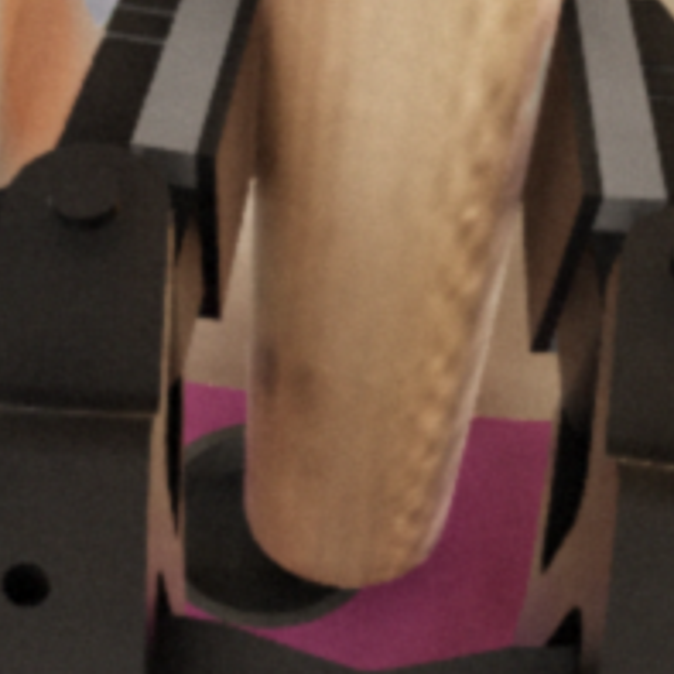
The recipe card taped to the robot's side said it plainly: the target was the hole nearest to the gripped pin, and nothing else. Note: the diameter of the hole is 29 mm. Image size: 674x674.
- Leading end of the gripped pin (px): [345, 509]
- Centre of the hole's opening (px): [264, 521]
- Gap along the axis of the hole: 5.0 mm
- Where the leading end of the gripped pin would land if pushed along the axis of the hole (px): [342, 522]
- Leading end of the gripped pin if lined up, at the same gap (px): [264, 507]
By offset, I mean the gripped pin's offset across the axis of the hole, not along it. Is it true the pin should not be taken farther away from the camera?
Yes
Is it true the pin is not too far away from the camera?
No
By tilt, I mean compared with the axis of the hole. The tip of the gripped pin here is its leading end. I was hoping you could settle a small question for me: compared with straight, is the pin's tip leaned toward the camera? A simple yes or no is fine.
Yes
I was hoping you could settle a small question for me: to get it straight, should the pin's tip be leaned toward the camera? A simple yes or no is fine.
No
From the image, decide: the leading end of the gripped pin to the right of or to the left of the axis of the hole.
Right
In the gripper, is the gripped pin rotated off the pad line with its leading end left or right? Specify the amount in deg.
0.1 degrees right
